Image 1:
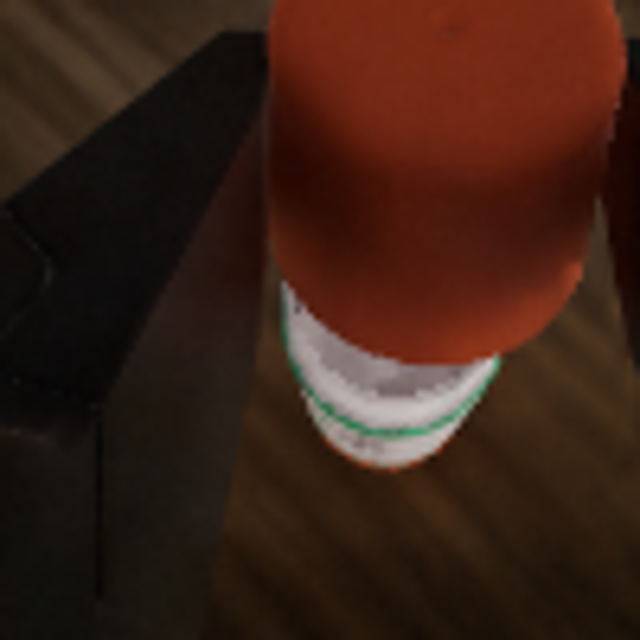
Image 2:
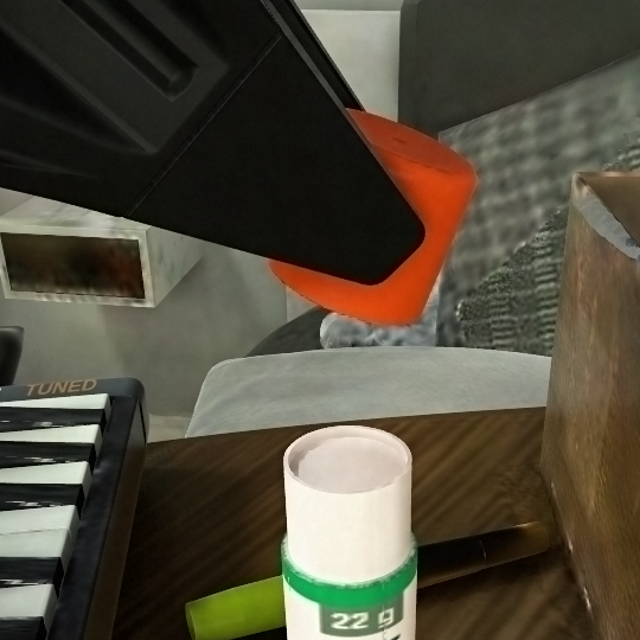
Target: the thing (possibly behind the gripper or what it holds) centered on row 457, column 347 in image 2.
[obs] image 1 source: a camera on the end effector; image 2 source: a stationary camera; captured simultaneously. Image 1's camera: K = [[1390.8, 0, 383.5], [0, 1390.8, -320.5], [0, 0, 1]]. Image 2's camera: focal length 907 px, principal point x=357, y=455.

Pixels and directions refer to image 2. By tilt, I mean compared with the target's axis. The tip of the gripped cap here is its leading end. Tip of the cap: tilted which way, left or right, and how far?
21° to the left
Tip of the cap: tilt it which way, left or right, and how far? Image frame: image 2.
21° to the right
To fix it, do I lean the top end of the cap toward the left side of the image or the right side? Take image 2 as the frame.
Left side
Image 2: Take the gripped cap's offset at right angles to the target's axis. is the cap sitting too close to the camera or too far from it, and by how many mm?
too close to the camera, 1.9 mm
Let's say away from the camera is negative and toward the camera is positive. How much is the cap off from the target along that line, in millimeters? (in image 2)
+1.9 mm
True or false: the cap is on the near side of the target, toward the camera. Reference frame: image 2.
True
